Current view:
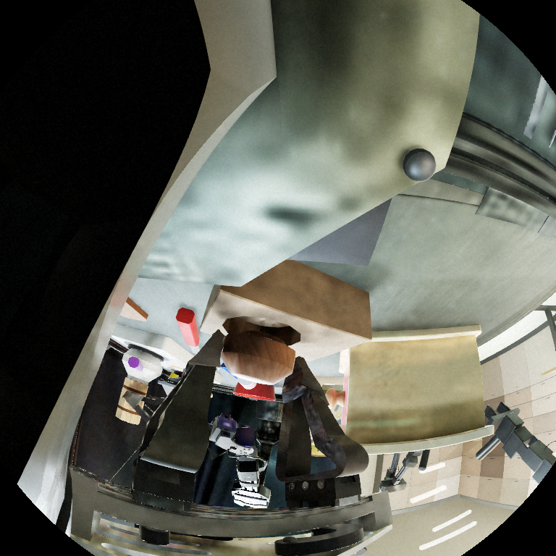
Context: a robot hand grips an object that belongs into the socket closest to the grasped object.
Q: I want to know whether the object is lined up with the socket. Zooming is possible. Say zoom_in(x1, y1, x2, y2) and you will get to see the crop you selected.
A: zoom_in(200, 240, 370, 410)
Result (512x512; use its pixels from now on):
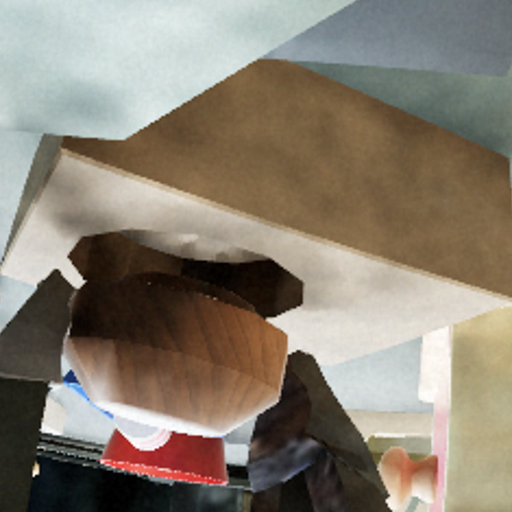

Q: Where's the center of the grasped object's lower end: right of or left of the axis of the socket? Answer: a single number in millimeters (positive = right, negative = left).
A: 0.8

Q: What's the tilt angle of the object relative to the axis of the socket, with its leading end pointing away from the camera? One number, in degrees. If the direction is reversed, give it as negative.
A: -1

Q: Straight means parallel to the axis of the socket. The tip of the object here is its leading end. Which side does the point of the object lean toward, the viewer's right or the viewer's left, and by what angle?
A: The viewer's right, 4°

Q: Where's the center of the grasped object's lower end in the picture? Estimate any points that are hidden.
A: (186, 299)

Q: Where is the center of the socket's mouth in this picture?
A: (185, 282)

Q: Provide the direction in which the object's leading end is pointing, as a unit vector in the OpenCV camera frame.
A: [0.20, -0.81, 0.55]

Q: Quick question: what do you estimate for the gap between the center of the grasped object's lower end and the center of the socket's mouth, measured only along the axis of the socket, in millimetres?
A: 3.8 mm

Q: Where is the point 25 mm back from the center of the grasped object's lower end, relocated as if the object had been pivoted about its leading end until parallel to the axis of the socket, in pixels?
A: (165, 421)

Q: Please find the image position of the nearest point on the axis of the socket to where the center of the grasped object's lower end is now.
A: (182, 299)
